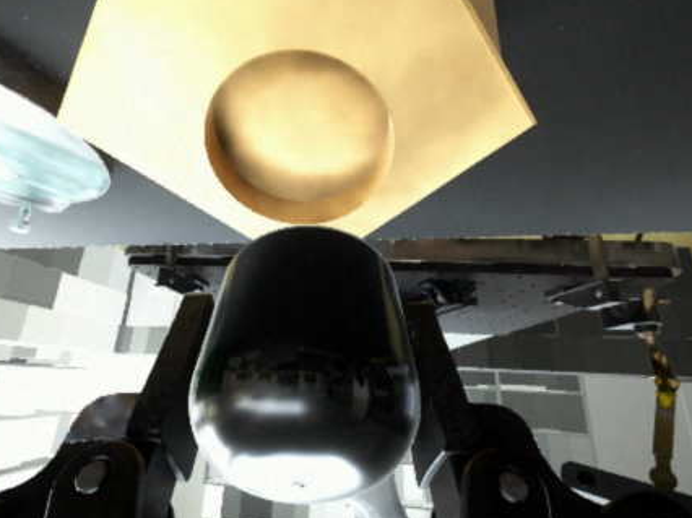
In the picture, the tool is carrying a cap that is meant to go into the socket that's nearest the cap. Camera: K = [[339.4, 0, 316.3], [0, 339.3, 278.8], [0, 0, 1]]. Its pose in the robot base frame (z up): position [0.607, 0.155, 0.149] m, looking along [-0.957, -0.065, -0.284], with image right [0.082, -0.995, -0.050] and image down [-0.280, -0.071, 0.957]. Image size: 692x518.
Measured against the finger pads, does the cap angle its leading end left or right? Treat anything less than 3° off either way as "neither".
neither
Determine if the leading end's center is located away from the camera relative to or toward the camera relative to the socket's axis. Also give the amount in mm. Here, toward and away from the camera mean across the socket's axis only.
away, 30 mm
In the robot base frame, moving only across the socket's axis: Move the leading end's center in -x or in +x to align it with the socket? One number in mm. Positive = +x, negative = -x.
+27
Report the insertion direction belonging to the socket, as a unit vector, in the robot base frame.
[-0.36, 0.00, -0.93]
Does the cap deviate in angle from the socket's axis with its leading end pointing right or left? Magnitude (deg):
right, 1°
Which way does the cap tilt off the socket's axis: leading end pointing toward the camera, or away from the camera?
away
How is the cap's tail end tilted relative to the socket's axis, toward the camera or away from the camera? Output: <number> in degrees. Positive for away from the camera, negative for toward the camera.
-13
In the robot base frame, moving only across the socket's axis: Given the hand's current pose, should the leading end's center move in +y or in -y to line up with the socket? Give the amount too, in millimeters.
+y, 6 mm
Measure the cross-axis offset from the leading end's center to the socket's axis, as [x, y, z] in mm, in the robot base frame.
[27.5, 6.3, -10.7]
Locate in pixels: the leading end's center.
[309, 299]
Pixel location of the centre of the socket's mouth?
[299, 156]
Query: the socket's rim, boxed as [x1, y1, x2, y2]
[204, 49, 393, 224]
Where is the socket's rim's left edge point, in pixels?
[205, 149]
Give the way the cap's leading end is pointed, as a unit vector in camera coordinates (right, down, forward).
[0.01, -0.64, 0.77]
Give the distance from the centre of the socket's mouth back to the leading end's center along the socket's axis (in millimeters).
31 mm
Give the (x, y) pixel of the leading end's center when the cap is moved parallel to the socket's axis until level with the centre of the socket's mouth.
[312, 229]
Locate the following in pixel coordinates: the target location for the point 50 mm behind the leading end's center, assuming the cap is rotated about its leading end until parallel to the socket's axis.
[303, 487]
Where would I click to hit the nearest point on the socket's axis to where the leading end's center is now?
[293, 228]
